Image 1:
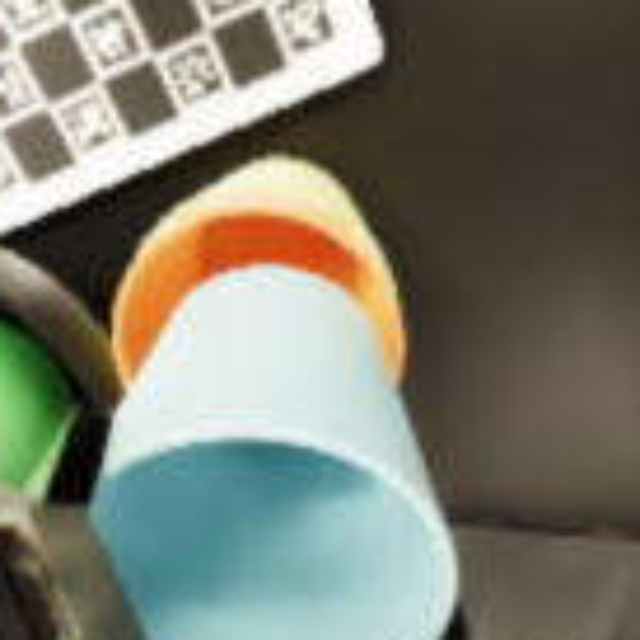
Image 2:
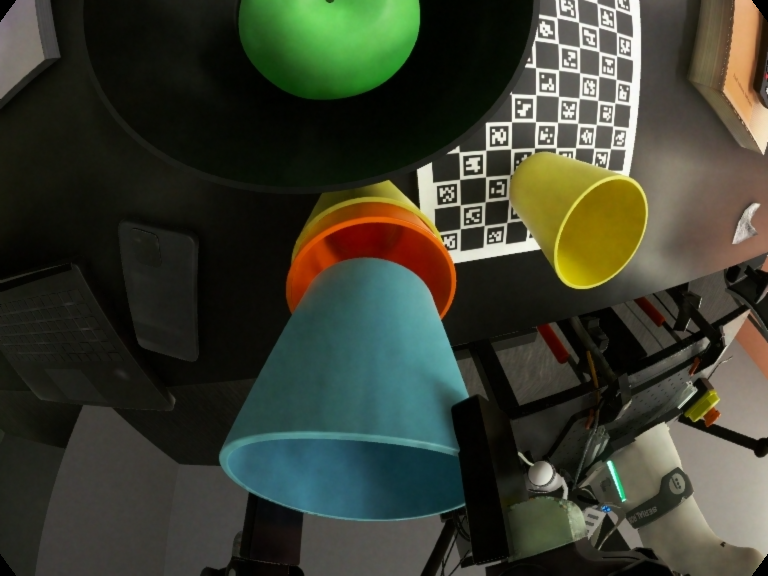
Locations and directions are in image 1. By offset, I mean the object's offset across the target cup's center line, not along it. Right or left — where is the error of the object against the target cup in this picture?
Right
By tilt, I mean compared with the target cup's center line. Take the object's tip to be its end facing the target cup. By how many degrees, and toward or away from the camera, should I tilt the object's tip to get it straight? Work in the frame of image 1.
7 degrees, away from the camera.
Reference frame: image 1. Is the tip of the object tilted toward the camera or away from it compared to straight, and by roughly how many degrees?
Toward the camera, 7°
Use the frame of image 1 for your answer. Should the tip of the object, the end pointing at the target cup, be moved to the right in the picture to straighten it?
Yes
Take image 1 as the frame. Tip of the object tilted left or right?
Left
